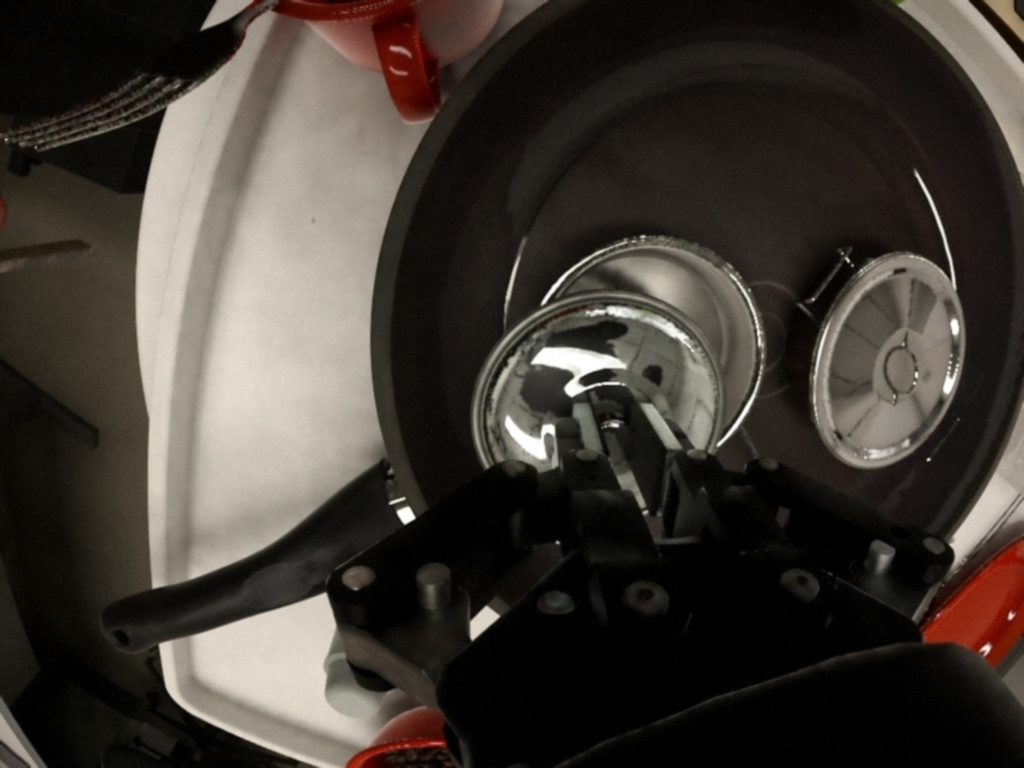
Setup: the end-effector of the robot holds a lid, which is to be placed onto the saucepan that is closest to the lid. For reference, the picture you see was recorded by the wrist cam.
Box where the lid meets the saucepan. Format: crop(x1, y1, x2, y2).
crop(260, 160, 820, 720)
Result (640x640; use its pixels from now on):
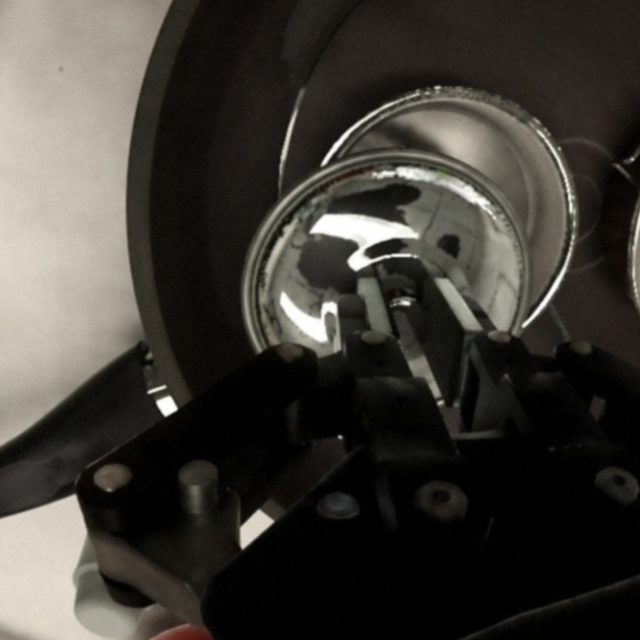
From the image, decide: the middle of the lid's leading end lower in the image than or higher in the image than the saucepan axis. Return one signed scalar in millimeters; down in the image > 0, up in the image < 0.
15.9
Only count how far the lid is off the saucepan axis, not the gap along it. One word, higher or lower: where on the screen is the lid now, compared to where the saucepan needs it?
lower
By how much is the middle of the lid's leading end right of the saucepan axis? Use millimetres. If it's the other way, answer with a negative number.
-21.0
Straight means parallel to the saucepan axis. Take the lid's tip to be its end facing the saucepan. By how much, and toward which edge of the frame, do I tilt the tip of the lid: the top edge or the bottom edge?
2° toward the bottom edge
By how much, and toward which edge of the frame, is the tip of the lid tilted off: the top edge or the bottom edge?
2° toward the top edge
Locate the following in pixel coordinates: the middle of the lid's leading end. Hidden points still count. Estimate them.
(391, 295)
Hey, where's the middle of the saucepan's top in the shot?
(448, 235)
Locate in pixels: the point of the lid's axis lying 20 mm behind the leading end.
(403, 324)
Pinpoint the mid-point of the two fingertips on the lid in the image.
(398, 310)
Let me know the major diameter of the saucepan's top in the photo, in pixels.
288 px
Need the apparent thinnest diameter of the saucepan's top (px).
265 px
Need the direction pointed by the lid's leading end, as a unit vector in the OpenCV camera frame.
[0.00, -0.35, 0.94]
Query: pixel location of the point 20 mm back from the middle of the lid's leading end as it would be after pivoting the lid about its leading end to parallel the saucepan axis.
(403, 321)
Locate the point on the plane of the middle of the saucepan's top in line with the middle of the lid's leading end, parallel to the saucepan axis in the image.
(384, 280)
